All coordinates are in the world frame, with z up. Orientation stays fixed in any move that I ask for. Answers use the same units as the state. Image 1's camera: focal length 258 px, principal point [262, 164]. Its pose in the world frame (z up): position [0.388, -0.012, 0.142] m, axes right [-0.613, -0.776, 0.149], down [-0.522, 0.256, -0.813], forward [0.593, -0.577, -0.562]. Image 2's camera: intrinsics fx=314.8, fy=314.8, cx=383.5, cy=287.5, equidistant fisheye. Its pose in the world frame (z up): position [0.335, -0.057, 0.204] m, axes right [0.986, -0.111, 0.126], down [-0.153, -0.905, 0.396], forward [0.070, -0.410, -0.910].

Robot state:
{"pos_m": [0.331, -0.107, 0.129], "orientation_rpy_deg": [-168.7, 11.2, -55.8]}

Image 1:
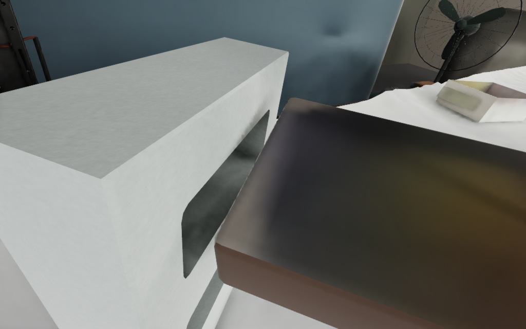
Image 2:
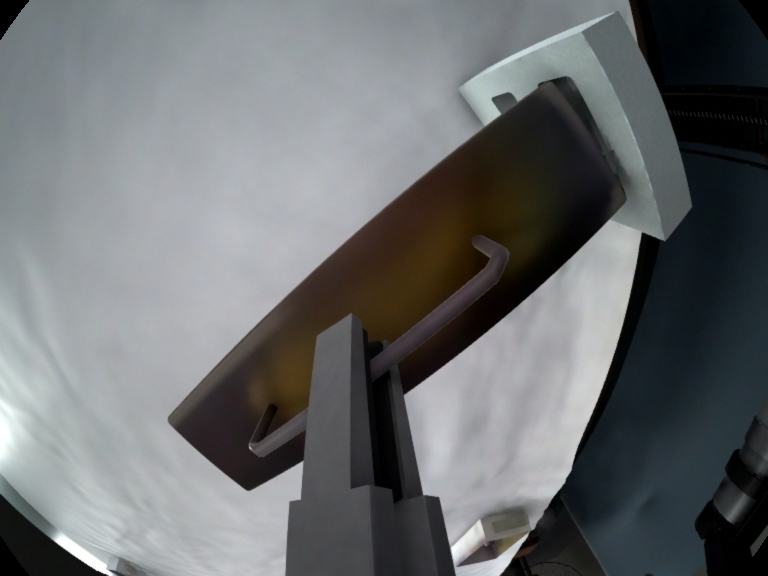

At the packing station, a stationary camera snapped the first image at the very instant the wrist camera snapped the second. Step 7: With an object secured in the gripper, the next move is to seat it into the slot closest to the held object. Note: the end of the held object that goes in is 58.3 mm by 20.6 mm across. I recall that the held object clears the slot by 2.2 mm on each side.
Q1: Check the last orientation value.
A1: [-168.7, 11.2, -55.8]
